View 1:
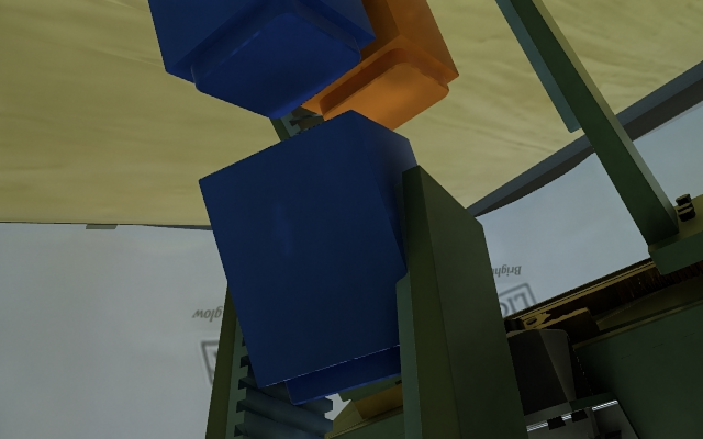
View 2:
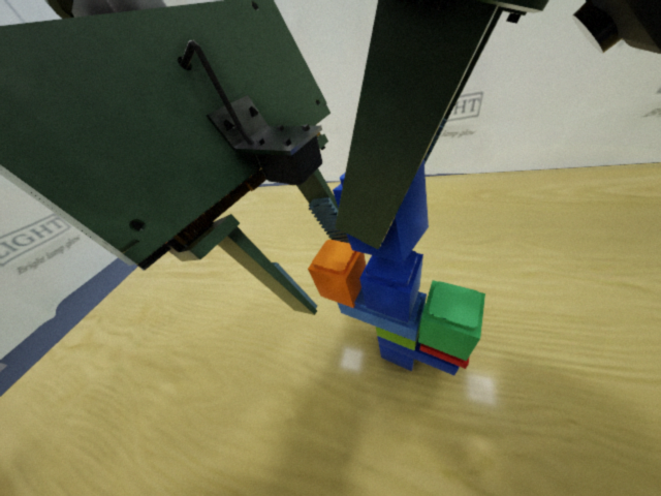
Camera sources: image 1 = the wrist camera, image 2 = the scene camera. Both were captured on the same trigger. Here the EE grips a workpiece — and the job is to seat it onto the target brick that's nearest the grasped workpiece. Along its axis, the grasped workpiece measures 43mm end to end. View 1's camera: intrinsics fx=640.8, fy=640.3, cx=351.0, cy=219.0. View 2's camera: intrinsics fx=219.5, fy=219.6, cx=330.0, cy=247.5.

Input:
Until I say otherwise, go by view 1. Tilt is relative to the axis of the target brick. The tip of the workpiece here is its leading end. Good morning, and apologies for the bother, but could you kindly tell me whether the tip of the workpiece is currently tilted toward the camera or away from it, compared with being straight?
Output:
Toward
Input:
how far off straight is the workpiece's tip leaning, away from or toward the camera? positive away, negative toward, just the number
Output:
-11°
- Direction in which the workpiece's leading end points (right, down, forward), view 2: [0.30, 0.77, 0.56]
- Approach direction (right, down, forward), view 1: [-0.30, -0.89, 0.34]
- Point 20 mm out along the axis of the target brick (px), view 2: (390, 239)
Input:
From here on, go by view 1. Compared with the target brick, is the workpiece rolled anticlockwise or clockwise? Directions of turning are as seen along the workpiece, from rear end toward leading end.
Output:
Clockwise
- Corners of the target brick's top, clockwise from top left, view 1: (187, 89), (287, 8), (369, 58), (276, 123)
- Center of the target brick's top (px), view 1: (281, 73)
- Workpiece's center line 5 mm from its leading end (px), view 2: (388, 232)
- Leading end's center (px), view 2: (389, 239)
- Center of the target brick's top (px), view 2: (391, 261)
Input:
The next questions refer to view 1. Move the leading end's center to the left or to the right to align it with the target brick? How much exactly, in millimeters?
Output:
0.3 mm left
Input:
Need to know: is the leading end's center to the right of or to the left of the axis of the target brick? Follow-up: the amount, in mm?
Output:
0.3 mm right
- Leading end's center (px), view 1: (310, 157)
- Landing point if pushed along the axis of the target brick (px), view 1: (283, 74)
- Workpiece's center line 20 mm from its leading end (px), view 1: (342, 254)
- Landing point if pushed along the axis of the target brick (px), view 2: (390, 261)
